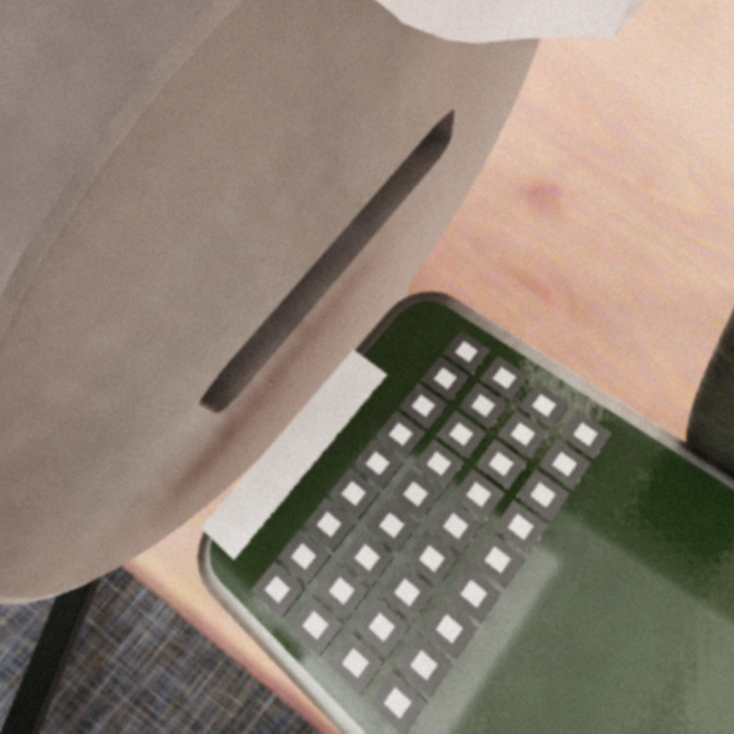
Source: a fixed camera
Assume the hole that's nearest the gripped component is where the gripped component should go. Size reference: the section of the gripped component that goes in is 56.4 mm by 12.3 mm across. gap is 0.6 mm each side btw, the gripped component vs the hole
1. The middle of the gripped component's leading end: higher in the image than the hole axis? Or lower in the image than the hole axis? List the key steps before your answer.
Leading end at (310, 415), hole at (340, 255)
Gap along the axis ≈ 9.3 mm
Pushed straight in, it lands at (264, 381)
Its miss has a component of 146.7 px down in the image
Scale that way ≈ 6.57 px/mm
Offset = 146.7 / 6.57 = 22.3 mm
So: Lower

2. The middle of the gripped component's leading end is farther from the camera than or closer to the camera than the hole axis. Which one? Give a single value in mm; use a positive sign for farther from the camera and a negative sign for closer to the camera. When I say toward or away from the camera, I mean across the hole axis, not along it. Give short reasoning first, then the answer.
Leading end at (310, 415), hole at (340, 255)
Gap along the axis ≈ 9.3 mm
Pushed straight in, it lands at (264, 381)
Its miss has a component of 17.7 px farther from the camera
Scale that way ≈ 1.81 px/mm
Offset = 17.7 / 1.81 = 9.8 mm
So: +9.8

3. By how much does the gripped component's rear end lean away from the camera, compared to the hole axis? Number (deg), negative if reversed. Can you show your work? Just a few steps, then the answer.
If it were straight, the gripped component would be seen about 79° from end-on
It's seen about 65° from end-on
Its rear end leans 79 - 65 = 14° closer to the camera, so its leading end points farther from the camera
So: -14

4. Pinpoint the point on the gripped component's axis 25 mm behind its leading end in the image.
(433, 509)

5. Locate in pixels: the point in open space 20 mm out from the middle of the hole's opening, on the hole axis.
(448, 332)

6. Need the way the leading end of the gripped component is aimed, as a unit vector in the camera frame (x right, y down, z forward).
[-0.81, -0.50, 0.31]

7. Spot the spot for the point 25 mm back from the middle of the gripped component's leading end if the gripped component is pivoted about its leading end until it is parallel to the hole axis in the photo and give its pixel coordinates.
(438, 509)
